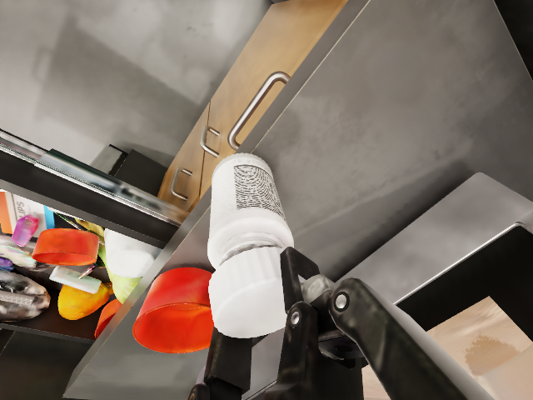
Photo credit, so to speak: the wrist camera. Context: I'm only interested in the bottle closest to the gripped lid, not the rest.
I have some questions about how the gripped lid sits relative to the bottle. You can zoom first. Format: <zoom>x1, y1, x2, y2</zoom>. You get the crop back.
<zoom>160, 180, 300, 320</zoom>
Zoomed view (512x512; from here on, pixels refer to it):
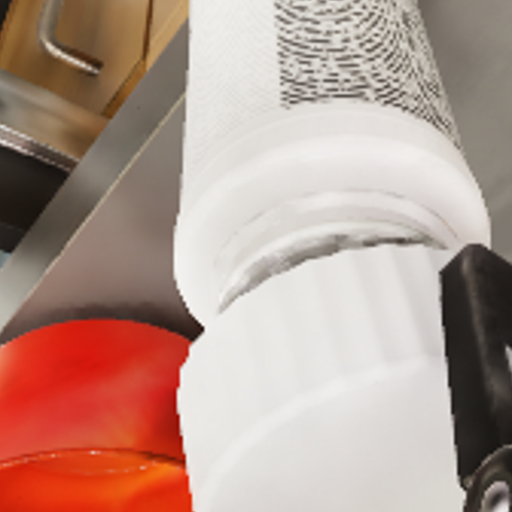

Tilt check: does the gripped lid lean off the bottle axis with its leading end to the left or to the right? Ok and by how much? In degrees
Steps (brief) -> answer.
Leading end at (352,363)
10 mm back along its center line: (368,422)
If it were straight, that would be at (360,422)
The difference has a component of 8.7 px to the right
At about 7.11 px/mm, that's 8.7 / 7.11 = 1.2 mm
Its back end leans asin(1.2 / 10) = 7° that way, so its leading end points to the left
Answer: left, 7°

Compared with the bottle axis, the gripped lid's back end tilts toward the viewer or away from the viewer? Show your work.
Leading end at (352,363)
10 mm back along its center line: (368,422)
If it were straight, that would be at (360,422)
The difference has a component of 2.2 px away from the viewer
At about 4.22 px/mm, that's 2.2 / 4.22 = 0.5 mm
Its back end leans asin(0.5 / 10) = 3° that way, so its leading end points toward the viewer
Answer: away
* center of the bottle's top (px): (343,331)
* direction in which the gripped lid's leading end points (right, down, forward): [-0.27, -0.59, 0.76]
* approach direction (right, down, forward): [-0.15, -0.57, 0.81]
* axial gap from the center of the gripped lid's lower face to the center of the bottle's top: 6.0 mm
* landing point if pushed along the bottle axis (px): (347,332)
